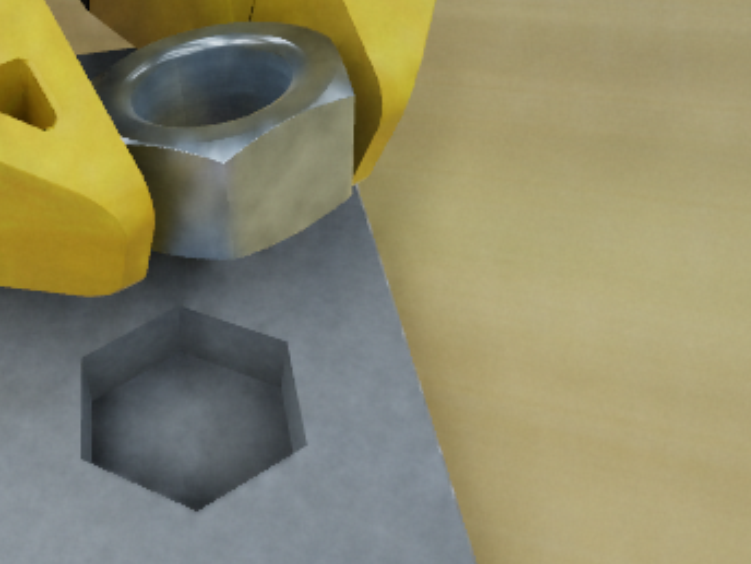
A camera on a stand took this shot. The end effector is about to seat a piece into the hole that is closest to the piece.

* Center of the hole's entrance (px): [186, 398]
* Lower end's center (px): [221, 187]
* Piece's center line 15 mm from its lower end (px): [204, 37]
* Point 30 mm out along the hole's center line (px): [176, 191]
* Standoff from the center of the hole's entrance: 19.8 mm
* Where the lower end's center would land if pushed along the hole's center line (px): [220, 315]
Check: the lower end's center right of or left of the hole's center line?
Right
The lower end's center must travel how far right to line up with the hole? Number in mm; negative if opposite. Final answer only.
-3.9
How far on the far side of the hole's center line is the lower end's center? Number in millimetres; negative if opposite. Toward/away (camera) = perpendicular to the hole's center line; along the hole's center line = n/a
11.9
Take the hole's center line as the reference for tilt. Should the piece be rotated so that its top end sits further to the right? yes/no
yes
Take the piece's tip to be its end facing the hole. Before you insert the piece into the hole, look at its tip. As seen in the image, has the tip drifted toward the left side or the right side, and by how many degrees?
The right side, 6 degrees
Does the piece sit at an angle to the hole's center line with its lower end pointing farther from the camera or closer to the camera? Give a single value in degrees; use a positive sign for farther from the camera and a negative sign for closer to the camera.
-8
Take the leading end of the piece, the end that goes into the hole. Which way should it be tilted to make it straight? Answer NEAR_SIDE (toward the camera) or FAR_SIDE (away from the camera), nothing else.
FAR_SIDE
